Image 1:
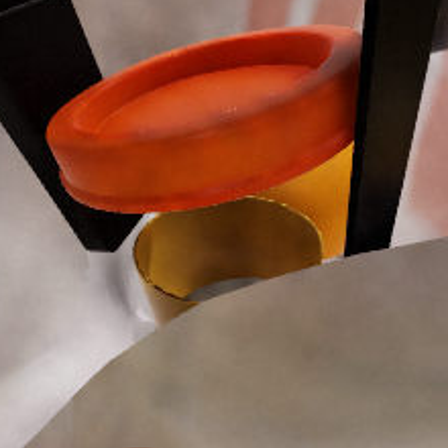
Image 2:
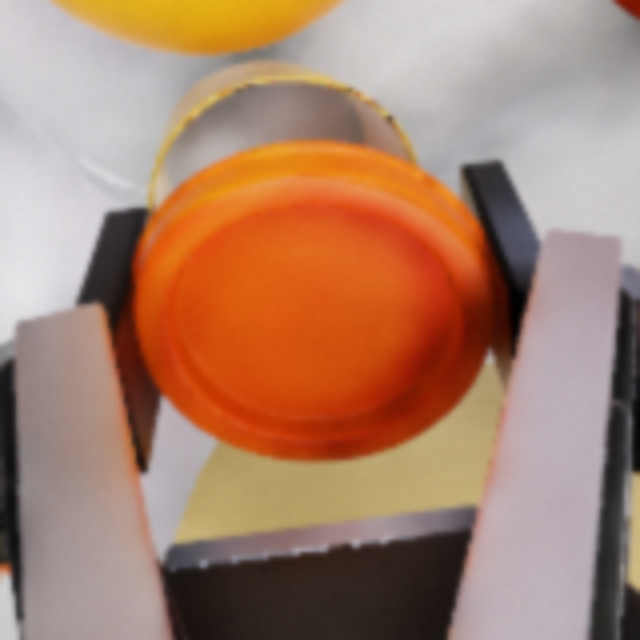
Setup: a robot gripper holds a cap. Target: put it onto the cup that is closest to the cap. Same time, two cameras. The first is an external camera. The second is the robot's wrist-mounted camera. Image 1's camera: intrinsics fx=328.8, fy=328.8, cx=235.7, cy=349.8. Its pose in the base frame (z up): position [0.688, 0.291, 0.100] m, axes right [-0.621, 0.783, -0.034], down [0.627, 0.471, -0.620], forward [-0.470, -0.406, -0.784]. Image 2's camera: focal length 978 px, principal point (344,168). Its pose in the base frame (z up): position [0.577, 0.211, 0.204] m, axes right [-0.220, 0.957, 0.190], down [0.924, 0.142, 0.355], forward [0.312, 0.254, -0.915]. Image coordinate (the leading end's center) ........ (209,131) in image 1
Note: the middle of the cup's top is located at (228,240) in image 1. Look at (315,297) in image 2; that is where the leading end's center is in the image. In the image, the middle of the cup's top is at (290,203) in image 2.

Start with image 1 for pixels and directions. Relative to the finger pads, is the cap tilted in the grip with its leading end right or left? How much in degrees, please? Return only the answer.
2 degrees right
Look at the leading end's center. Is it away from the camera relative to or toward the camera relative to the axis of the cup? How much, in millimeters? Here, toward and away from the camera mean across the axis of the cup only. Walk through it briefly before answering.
Image 1: leading end at (209,131), cup at (228,240)
Image 2: leading end at (315,297), cup at (290,203)
Let g be the gap along the axis, d the offset away from image 1's camera, and s the offset to the right in image 1
s ≈ -2.1 mm
In image 1 it looks 17.9 mm out along the axis: 0.84 g + 0.55 d + 0.01 s = 17.9
In image 2 it looks 14.2 mm out along the axis: 0.41 g - 0.89 d - 0.19 s = 14.2
Solving: g = 24.2 mm, d = -4.4 mm
Final answer: 4.4 mm toward
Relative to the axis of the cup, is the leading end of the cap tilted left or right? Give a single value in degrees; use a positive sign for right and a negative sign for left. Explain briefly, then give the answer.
Leading end at (209,131)
10 mm back along its center line: (191,56)
If it were straight, that would be at (203,54)
The difference has a component of 12.1 px left
At about 6.72 px/mm, that's 12.1 / 6.72 = 1.8 mm
Its back end leans asin(1.8 / 10) = 10° that way, so its leading end points right
Final answer: 10
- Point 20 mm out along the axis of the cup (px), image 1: (222,147)
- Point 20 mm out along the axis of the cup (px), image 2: (308,255)
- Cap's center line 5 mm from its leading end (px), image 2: (315,317)
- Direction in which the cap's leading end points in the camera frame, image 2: [-0.03, -0.44, 0.90]
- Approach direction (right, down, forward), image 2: [-0.19, -0.35, 0.92]
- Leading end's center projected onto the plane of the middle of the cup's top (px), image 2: (292,229)
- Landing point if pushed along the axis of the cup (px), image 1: (219,251)
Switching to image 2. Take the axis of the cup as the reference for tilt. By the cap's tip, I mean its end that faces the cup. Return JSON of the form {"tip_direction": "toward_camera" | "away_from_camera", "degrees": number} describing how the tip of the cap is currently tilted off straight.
{"tip_direction": "toward_camera", "degrees": 2}
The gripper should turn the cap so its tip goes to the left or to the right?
So the tip goes to the left.
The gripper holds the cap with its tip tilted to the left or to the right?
The tip is tilted to the right.
